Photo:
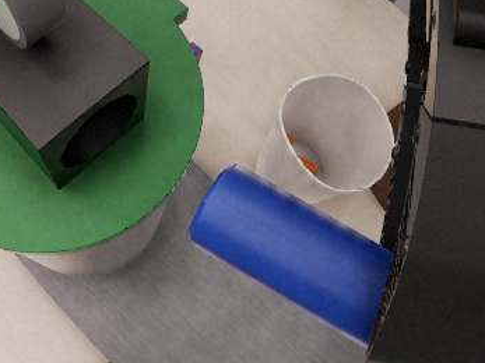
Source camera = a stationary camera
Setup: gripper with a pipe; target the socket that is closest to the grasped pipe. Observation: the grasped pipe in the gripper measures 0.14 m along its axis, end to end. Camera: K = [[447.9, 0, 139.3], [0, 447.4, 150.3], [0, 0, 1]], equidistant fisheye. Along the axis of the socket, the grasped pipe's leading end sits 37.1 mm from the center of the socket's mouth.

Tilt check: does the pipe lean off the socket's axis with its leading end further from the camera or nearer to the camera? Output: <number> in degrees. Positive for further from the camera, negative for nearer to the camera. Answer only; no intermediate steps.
8.5

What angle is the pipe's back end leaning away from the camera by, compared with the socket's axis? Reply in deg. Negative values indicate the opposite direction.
-8.5

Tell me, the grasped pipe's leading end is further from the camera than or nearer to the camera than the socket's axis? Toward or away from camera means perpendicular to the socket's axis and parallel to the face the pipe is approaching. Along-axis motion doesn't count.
Nearer

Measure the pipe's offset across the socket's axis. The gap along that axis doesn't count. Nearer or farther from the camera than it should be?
nearer

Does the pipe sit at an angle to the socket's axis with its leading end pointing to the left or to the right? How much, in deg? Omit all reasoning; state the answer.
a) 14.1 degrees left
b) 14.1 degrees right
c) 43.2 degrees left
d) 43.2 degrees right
a

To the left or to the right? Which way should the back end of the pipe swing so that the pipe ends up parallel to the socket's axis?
Left

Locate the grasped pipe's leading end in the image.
(210, 201)

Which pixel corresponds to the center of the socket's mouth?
(99, 132)

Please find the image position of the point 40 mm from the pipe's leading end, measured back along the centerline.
(344, 280)

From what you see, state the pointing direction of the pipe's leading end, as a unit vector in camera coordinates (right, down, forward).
[-0.81, -0.47, 0.36]

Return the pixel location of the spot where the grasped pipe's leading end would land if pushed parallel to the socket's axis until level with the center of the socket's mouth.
(112, 104)

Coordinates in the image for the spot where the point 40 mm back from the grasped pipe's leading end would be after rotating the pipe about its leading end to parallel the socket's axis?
(316, 309)

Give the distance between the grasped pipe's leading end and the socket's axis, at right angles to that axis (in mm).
12.1 mm
